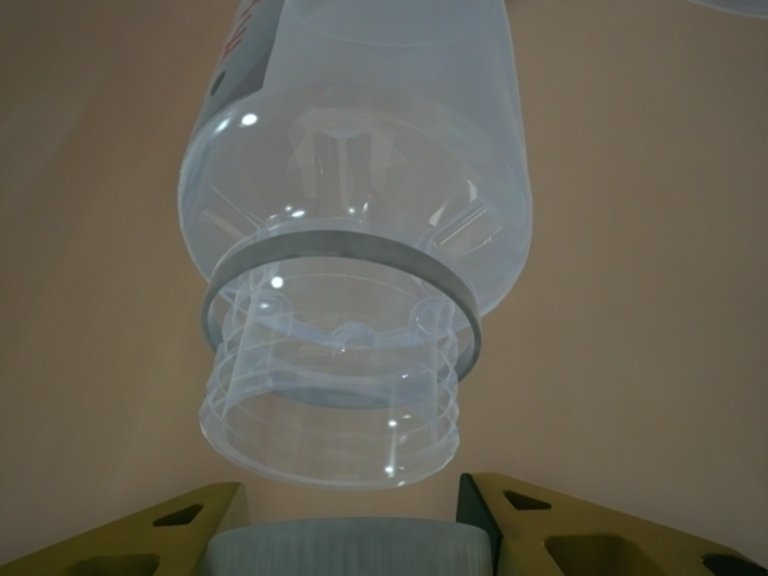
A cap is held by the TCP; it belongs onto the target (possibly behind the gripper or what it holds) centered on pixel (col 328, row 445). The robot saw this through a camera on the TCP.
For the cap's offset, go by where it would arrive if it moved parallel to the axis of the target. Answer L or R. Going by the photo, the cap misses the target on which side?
R
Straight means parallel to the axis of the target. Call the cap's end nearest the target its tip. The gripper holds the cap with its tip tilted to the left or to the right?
The tip is tilted to the left.
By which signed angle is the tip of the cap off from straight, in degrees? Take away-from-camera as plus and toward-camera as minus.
-7°
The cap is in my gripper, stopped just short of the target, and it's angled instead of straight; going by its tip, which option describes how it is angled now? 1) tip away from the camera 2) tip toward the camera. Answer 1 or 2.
2
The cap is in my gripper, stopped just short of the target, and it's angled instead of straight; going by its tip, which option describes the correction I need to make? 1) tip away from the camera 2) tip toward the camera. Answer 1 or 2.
1
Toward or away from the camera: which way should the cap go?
Toward the camera
